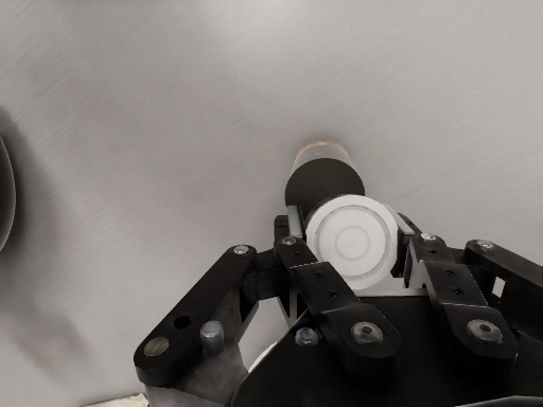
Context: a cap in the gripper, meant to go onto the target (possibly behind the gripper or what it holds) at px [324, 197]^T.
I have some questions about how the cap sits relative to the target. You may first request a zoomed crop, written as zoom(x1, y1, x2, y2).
zoom(290, 140, 470, 320)
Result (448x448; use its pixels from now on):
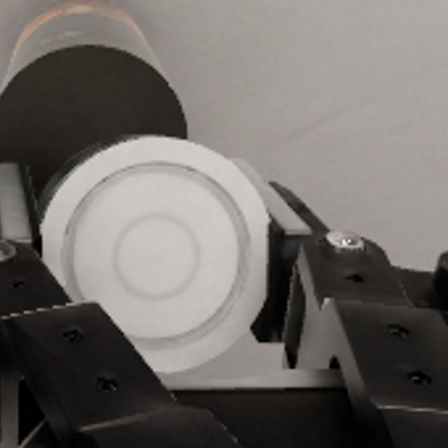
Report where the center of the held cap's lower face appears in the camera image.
(137, 244)
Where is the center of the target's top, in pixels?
(86, 143)
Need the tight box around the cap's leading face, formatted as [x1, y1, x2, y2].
[28, 134, 245, 351]
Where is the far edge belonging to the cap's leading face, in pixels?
(157, 349)
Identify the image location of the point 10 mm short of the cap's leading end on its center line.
(152, 254)
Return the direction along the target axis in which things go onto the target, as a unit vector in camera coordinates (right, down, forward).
[0.13, -0.30, 0.94]
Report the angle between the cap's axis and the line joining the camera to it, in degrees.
17°
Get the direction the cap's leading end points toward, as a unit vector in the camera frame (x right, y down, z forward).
[-0.02, -0.07, 1.00]
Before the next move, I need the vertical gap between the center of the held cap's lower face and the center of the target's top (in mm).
20 mm
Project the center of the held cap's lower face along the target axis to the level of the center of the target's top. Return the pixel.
(130, 205)
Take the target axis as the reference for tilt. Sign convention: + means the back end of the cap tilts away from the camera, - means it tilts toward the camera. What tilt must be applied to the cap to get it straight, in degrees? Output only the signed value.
+12
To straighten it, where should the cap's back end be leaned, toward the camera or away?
It should be leaned away from the camera.
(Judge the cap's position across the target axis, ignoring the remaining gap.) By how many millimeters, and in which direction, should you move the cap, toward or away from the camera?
15 mm toward the camera
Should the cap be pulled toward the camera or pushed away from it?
pulled
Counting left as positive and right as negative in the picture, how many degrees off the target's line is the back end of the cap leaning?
-11°
